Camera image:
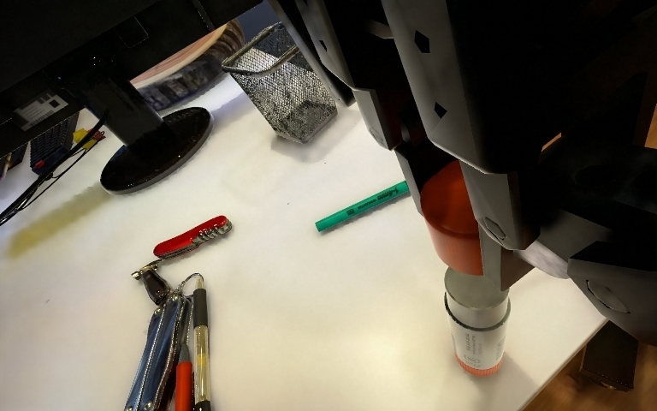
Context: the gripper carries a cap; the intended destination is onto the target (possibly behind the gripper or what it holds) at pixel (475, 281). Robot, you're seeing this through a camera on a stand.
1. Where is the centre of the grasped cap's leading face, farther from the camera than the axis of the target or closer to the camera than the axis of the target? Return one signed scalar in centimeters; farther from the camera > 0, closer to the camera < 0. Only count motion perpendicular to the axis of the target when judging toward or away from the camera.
0.04
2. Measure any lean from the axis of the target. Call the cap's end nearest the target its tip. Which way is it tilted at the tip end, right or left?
right
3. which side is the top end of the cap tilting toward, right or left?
left
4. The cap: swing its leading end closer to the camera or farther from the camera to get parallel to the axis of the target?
Closer
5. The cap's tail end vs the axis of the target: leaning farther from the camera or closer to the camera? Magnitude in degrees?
6 deg closer
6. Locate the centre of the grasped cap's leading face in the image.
(475, 236)
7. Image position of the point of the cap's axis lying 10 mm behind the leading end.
(473, 221)
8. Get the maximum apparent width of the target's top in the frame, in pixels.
67
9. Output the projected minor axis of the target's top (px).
53
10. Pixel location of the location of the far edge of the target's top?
(475, 255)
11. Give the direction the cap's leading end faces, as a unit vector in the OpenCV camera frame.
[0.41, 0.54, 0.74]
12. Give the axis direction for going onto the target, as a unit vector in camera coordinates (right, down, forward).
[0.34, 0.62, 0.71]
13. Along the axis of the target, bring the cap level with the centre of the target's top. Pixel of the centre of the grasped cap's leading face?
(476, 280)
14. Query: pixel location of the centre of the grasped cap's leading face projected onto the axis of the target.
(474, 237)
